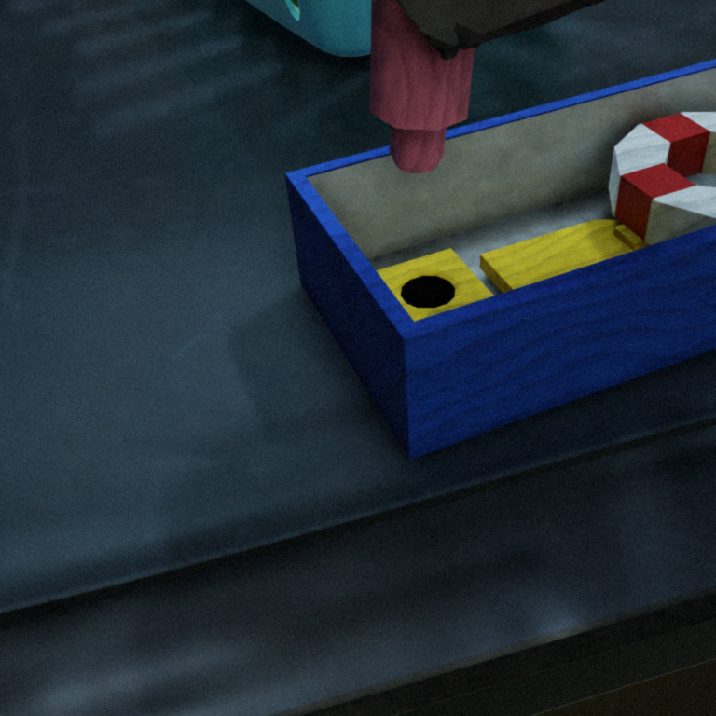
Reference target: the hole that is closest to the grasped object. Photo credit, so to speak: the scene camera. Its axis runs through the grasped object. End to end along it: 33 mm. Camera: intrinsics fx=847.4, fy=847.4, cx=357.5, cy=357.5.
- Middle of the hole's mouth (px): (427, 288)
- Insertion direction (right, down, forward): [0.07, 0.74, 0.66]
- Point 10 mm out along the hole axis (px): (427, 248)
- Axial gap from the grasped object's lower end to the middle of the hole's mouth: 29.2 mm
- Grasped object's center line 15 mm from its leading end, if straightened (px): (413, 86)
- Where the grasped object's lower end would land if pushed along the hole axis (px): (419, 289)
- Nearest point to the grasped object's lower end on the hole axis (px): (425, 162)

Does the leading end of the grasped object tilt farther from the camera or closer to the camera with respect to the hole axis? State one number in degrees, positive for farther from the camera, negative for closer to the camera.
0.4

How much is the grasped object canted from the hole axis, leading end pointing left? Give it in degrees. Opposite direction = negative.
4.6
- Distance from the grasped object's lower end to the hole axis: 1.7 mm
